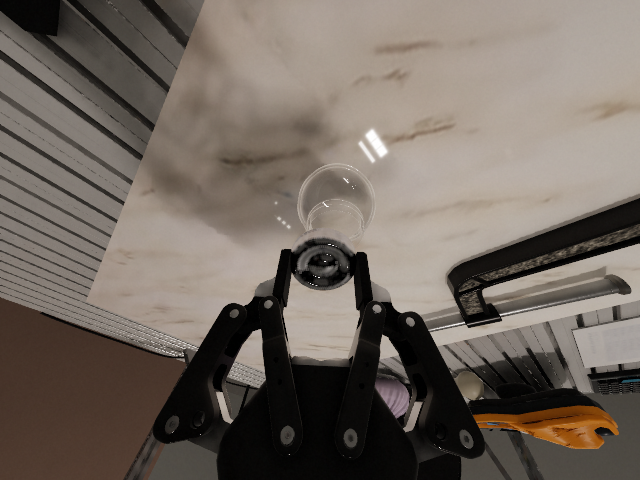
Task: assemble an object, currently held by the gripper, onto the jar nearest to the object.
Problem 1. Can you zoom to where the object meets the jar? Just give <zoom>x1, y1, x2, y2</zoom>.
<zoom>280, 170, 420, 310</zoom>
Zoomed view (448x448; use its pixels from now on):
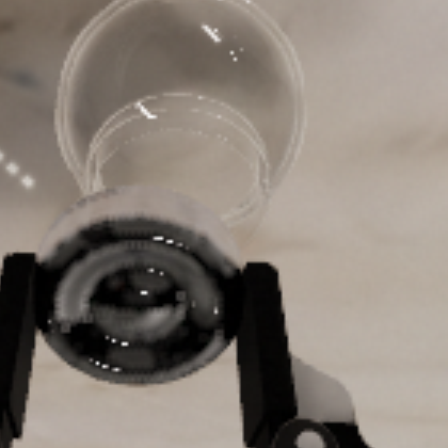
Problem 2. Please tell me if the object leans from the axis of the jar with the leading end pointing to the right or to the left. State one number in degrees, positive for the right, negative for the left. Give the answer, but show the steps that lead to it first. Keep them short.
Leading end at [138, 276]
10 mm back along its center line: [138, 300]
If it were straight, that would be at [135, 304]
The difference has a component of 2.7 px to the right
At about 4.12 px/mm, that's 2.7 / 4.12 = 0.7 mm
Its rear end leans asin(0.7 / 10) = 4° that way, so its leading end points to the left
Answer: -4
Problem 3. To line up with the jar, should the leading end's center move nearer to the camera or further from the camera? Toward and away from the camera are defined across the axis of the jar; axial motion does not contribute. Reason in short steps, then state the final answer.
Leading end at [138, 276], jar at [175, 205]
Gap along the axis ≈ 10.9 mm
Pushed straight on, it lands at [141, 248]
Its miss has a component of 44.9 px further from the camera
Scale that way ≈ 2.96 px/mm
Offset = 44.9 / 2.96 = 15.2 mm
Answer: nearer
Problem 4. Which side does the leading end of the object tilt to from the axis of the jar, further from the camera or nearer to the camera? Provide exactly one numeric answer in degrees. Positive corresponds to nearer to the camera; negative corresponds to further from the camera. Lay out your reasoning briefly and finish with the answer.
If it were straight, the object would be seen about 44° from end-on
It's seen about 35° from end-on
Its rear end leans 44 - 35 = 9° nearer to the camera, so its leading end points further from the camera
Answer: -9
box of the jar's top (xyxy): [83, 123, 270, 273]
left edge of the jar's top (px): [81, 198]
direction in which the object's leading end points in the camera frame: [0.01, -0.51, 0.86]
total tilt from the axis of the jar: 9°
